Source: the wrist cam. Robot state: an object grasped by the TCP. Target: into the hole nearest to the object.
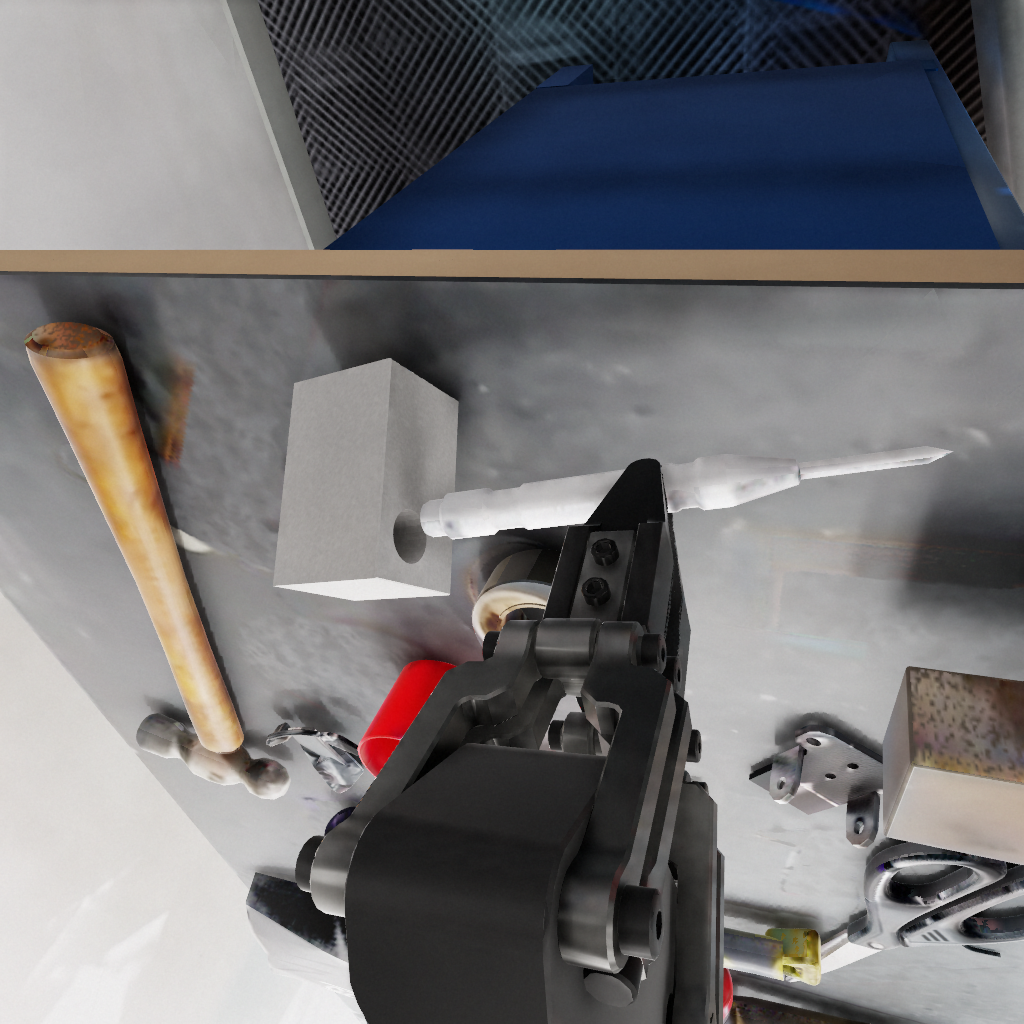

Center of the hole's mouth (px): (410, 536)
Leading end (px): (426, 519)
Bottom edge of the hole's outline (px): (413, 563)
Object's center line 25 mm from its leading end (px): (510, 508)
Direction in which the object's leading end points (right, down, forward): [-0.94, 0.12, 0.33]
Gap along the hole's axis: 4.7 mm
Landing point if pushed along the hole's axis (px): (412, 521)
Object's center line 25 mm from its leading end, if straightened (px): (504, 510)
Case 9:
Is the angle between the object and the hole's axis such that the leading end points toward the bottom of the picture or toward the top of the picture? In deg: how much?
Down, 1°
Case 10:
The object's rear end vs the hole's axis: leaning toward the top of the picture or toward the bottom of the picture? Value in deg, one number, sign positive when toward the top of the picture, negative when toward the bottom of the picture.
1
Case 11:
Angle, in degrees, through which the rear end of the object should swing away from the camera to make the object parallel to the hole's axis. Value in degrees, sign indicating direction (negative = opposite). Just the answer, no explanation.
-10
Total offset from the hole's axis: 4.5 mm
